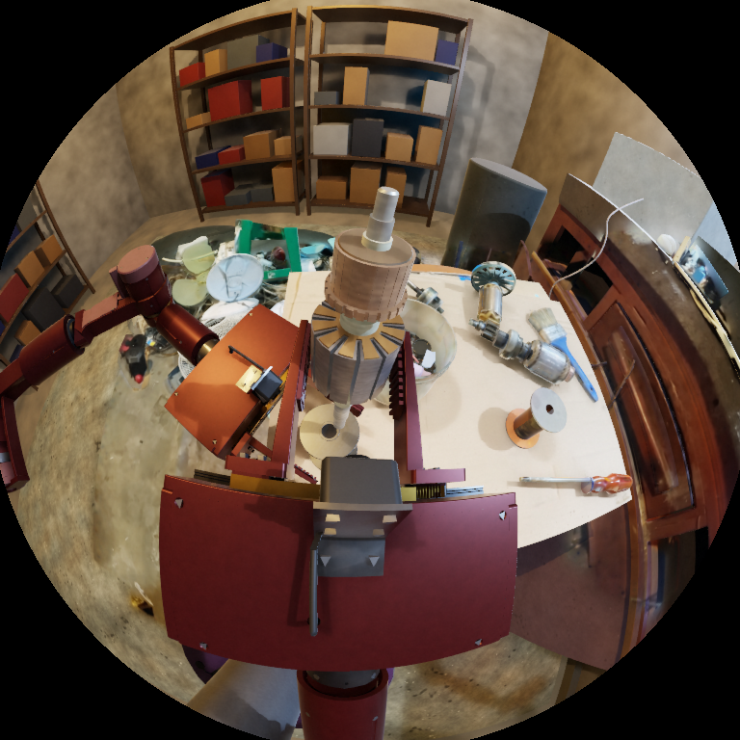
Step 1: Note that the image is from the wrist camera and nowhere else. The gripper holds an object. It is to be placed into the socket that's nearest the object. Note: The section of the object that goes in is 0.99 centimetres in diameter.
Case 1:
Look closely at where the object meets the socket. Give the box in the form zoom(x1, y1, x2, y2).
zoom(290, 360, 390, 460)
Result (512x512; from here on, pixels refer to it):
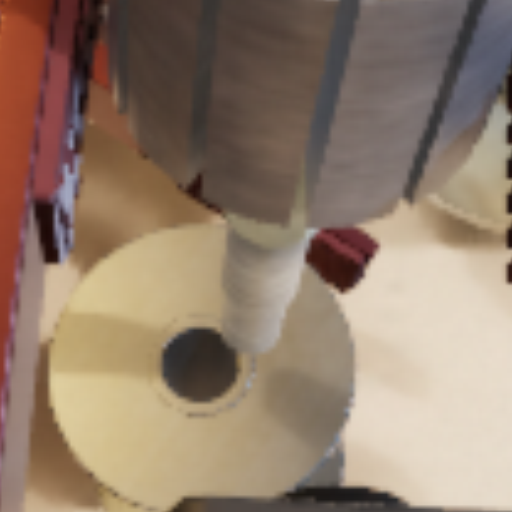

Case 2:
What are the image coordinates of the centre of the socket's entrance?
(200, 364)

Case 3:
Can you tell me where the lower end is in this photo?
(249, 329)

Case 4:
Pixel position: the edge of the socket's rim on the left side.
(162, 369)

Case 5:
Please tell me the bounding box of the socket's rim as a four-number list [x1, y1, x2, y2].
[162, 328, 239, 401]

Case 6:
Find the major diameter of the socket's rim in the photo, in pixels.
77

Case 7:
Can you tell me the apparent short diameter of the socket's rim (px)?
73

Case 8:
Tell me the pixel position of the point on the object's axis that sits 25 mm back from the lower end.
(262, 263)

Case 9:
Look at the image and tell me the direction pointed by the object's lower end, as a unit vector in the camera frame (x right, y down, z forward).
[-0.18, 0.57, 0.80]

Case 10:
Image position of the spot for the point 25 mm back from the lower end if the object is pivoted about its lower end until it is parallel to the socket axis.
(245, 271)

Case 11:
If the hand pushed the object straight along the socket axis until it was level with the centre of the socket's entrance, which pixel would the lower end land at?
(252, 359)

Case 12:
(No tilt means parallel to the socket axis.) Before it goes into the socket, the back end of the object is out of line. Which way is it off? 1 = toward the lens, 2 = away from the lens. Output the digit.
2

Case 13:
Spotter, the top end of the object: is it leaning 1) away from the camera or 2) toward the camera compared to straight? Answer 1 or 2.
1

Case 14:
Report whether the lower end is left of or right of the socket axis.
Right

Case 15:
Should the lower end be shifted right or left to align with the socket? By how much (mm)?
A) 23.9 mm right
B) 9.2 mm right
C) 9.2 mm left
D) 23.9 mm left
C

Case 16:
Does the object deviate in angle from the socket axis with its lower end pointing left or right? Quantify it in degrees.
6° left
